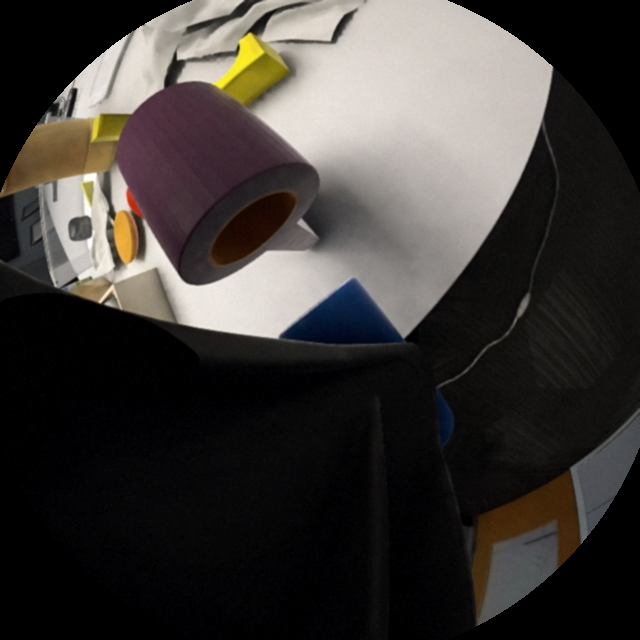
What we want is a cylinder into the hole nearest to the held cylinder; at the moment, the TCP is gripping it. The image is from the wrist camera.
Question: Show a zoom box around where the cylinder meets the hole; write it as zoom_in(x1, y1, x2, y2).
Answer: zoom_in(110, 110, 360, 360)
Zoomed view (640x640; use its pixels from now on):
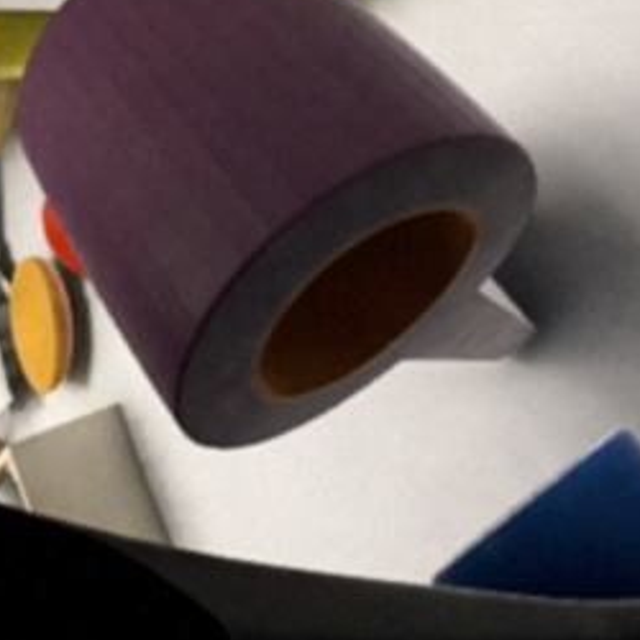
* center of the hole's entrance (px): (370, 310)
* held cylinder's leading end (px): (523, 500)
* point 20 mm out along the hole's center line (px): (475, 439)
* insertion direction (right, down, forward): [-0.63, -0.77, -0.08]
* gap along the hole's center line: 28.7 mm
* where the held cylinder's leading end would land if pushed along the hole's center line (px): (374, 318)
